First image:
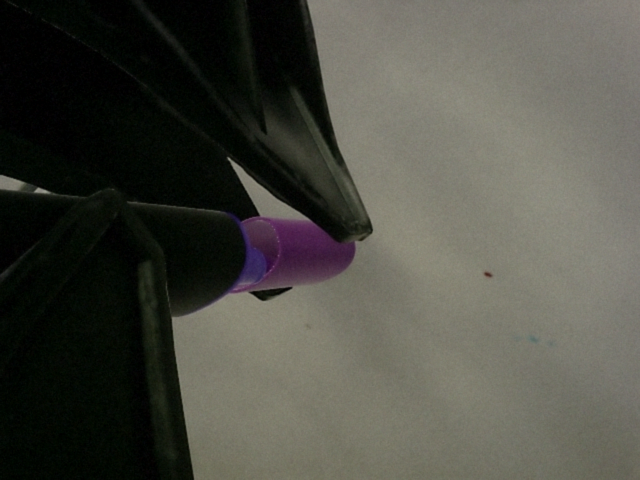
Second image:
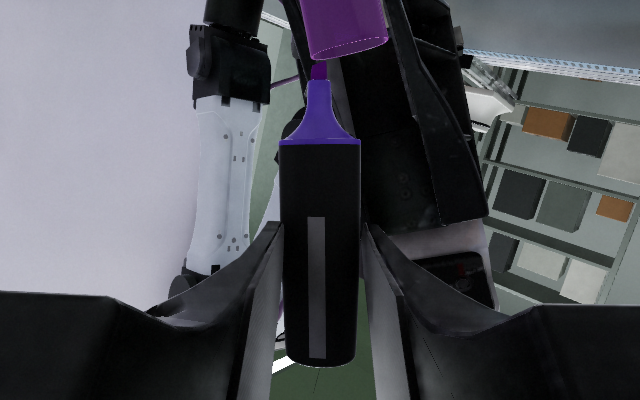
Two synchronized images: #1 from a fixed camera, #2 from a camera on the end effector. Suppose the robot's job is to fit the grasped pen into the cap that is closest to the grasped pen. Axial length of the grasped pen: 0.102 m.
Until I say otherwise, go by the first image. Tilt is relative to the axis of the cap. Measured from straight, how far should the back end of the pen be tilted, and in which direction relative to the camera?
12°, away from the camera
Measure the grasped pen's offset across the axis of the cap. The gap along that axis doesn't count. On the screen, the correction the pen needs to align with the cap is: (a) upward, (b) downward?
(a) upward
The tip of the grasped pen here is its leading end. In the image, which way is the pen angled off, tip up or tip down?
Tip down
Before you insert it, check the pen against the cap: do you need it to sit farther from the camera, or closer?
Farther
